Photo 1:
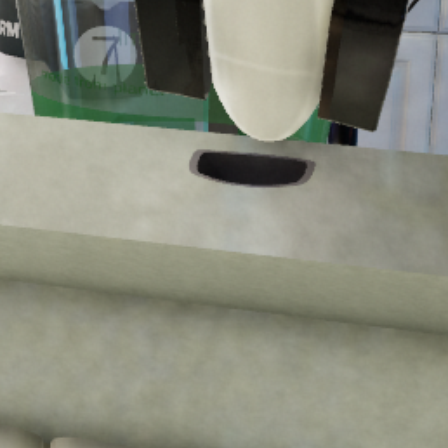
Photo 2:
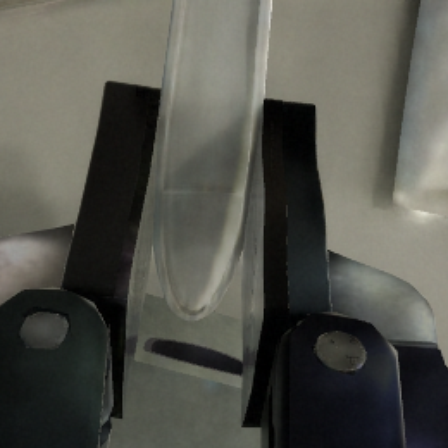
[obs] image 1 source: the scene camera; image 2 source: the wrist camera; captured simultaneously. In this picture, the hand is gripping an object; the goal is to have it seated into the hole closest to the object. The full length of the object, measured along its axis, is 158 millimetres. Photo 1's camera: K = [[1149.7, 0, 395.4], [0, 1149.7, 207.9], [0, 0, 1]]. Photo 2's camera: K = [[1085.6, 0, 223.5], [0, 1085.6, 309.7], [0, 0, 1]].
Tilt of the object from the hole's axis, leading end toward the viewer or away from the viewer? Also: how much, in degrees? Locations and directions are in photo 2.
Away, 5 deg
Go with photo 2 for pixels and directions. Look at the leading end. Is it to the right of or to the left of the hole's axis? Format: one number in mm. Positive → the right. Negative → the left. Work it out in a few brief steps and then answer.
Leading end at (190, 317), hole at (198, 355)
Gap along the axis ≈ 8.1 mm
Pushed straight in, it lands at (173, 356)
Its miss has a component of 22.2 px to the left
Scale that way ≈ 6.67 px/mm
Offset = 22.2 / 6.67 = 3.3 mm
Answer: -3.3
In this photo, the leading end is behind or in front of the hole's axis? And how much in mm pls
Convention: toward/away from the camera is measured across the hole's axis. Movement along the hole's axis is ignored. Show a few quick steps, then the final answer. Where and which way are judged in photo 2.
Photo 2: leading end at (190, 317), hole at (198, 355)
Photo 1: leading end at (266, 135), hole at (250, 170)
Let g be the gap along the axis, d the offset away from photo 2's camera, and s the offset to the right in photo 2
s ≈ -3.3 mm
In photo 2 it looks 4.5 mm out along the axis: 0.78 g + 0.63 d + 0.01 s = 4.5
In photo 1 it looks 4.0 mm across the axis (right is positive): -0.85 d - 0.53 s = 4.0
Solving: g = 8.0 mm, d = -2.6 mm
Answer: In front, 2.6 mm
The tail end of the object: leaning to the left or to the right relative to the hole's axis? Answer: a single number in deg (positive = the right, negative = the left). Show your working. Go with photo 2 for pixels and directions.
Leading end at (190, 317)
30 mm back along its center line: (209, 139)
If it were straight, that would be at (266, 147)
The difference has a component of 54.6 px to the left
At about 7.85 px/mm, that's 54.6 / 7.85 = 7.0 mm
Its tail end leans asin(7.0 / 30) = 13° that way, so its leading end points to the right
Answer: -13
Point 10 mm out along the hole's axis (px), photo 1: (229, 139)
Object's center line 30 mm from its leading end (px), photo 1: (266, 18)
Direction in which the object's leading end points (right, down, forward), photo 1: [-0.11, 0.34, 0.94]
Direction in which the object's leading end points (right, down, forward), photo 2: [-0.10, 0.75, 0.65]
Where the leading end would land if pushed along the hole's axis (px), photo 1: (281, 160)
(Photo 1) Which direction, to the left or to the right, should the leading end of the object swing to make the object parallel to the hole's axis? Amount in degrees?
Right, 14 deg
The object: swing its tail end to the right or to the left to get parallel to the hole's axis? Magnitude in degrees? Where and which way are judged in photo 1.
Left, 14 deg
